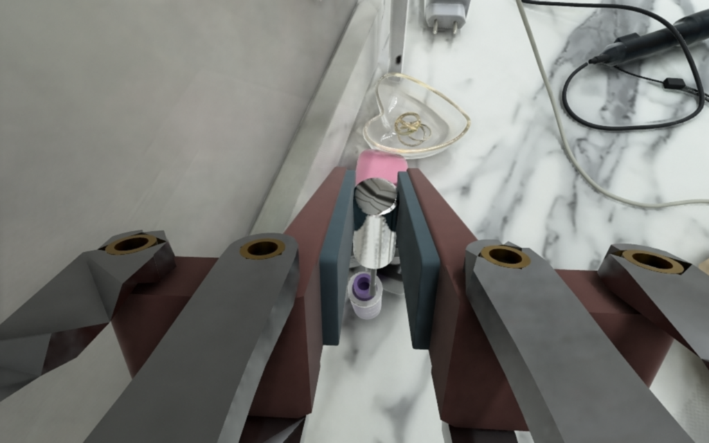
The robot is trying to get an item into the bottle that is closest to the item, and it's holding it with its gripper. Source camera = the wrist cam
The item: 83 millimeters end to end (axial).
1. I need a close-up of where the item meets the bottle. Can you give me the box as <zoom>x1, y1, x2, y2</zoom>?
<zoom>330, 240, 430, 340</zoom>
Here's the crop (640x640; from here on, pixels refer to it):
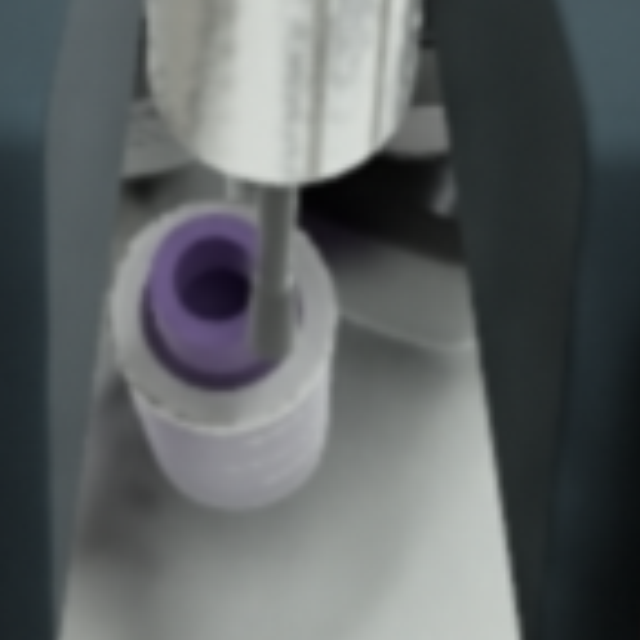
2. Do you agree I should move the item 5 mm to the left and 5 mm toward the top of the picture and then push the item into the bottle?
Not yet. Tilt the item's back end 7.8° toward the bottom of the picture, pivoting on its bottom. Then make that move, and slide it straight in.
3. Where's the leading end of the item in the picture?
[271, 338]
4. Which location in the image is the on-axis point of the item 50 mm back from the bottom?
[281, 45]
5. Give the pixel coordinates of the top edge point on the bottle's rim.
[215, 236]
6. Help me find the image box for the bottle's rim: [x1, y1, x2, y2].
[172, 236, 259, 322]
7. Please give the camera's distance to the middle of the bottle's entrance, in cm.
17.5 cm
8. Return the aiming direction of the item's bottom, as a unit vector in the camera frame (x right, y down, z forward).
[0.04, 0.54, 0.84]
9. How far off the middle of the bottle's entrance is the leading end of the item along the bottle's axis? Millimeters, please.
Hard to tell when looking along the axis: roughly 0 to 8 mm. A look from the side would help.
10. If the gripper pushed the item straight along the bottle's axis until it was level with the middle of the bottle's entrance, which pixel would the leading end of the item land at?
[272, 343]
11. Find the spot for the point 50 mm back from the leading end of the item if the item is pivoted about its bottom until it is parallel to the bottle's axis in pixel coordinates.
[260, 151]
